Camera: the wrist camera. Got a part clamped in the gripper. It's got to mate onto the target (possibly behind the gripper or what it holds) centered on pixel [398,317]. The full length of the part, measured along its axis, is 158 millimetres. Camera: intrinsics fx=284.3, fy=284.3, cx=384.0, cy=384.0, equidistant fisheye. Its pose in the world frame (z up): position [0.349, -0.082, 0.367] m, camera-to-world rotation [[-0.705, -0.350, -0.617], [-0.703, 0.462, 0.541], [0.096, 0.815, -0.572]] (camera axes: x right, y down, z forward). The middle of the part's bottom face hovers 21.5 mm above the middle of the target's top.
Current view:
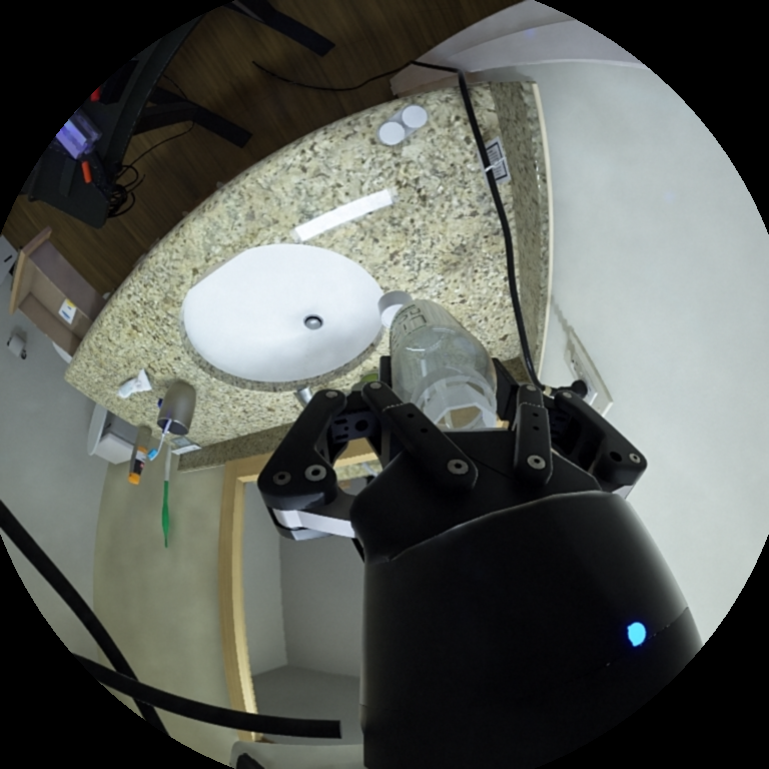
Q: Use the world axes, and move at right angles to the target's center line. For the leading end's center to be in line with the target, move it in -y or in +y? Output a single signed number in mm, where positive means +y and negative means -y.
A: 16
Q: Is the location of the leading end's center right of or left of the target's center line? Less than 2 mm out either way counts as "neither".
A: right
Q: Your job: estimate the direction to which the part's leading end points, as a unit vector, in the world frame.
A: [-0.40, 0.27, -0.88]
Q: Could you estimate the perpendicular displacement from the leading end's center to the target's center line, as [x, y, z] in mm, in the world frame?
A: [9.7, 15.9, 0.0]
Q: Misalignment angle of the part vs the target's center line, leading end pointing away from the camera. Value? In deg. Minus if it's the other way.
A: 29
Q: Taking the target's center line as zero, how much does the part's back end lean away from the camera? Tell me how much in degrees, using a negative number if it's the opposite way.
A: -29
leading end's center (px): (421, 328)
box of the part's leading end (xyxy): [391, 299, 450, 356]
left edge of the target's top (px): (381, 321)
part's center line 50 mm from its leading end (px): (428, 346)
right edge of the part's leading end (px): (449, 322)
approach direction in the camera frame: [-0.10, -0.81, 0.57]
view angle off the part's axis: 17 deg
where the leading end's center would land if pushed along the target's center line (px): (416, 313)
